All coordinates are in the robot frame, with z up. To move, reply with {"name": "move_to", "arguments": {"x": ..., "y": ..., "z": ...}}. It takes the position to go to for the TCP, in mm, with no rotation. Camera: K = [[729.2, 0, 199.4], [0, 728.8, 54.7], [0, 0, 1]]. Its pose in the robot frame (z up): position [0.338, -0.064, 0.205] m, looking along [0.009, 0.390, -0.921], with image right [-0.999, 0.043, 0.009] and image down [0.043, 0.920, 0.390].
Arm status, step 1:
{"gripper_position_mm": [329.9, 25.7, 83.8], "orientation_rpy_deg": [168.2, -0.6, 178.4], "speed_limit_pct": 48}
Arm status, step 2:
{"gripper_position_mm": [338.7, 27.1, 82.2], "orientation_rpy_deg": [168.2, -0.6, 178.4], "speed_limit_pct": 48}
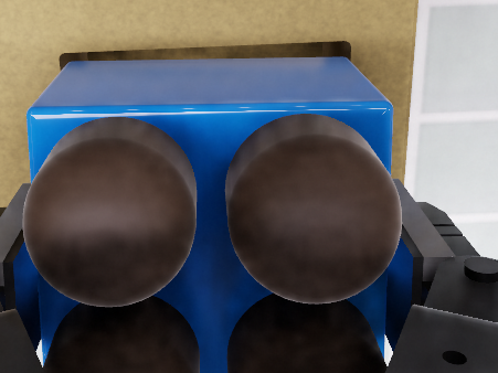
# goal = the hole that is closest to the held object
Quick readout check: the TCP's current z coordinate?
82.2

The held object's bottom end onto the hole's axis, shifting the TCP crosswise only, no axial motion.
{"name": "move_to", "arguments": {"x": 338.4, "y": 26.6, "z": 82.2}}

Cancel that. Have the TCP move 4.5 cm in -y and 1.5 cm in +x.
{"name": "move_to", "arguments": {"x": 353.7, "y": -17.9, "z": 82.2}}
